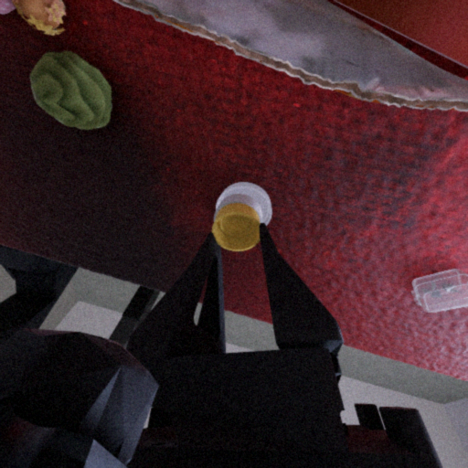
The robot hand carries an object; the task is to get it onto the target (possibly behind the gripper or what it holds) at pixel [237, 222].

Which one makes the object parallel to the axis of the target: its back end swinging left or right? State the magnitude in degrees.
Left, 6°
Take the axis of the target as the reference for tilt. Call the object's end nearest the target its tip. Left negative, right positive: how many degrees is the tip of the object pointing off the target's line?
-6°
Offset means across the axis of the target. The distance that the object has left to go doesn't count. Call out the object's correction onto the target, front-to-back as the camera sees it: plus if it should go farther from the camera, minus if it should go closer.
+5.0 mm
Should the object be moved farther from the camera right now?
Yes
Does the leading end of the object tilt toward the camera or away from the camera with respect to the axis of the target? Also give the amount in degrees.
0°
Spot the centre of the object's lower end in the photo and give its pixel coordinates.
[237, 221]
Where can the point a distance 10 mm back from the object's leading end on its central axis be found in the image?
[237, 230]
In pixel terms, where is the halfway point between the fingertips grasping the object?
[238, 233]
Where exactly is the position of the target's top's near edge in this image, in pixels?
[242, 201]
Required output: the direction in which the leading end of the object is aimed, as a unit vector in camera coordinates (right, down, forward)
[0.05, -0.64, 0.77]
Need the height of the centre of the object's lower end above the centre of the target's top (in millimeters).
4.8 mm
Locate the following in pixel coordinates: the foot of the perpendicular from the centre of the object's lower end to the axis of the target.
[236, 226]
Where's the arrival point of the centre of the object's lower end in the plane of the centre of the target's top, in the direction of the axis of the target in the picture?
[238, 217]
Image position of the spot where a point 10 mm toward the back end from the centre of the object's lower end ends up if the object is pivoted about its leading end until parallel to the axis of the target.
[235, 229]
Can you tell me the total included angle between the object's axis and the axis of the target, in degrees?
6°
